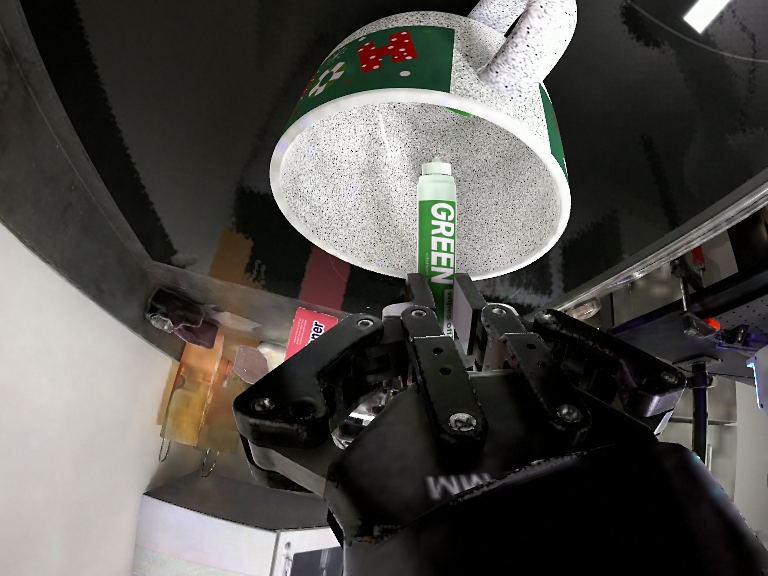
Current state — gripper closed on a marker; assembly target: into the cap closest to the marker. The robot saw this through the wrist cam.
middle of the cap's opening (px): [457, 110]
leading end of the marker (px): [436, 157]
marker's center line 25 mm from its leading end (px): [436, 210]
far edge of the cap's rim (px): [456, 112]
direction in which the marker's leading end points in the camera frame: [0.00, -0.99, -0.12]
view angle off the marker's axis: 78 degrees
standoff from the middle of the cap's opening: 25.3 mm
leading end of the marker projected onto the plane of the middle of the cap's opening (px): [456, 108]
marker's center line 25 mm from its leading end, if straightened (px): [415, 206]
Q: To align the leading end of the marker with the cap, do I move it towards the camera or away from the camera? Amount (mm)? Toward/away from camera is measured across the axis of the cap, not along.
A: Hard to tell from this view: probably between 1.0 mm towards and 10.0 mm away. A closer look or another angle would help.
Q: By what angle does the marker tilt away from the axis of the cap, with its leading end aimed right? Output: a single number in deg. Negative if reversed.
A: -22
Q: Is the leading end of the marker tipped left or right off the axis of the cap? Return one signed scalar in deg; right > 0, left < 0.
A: -22
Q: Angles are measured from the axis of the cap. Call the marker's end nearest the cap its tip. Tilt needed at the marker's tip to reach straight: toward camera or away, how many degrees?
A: Toward, 11°
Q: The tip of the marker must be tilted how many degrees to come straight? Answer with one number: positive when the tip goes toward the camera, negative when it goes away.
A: +11°
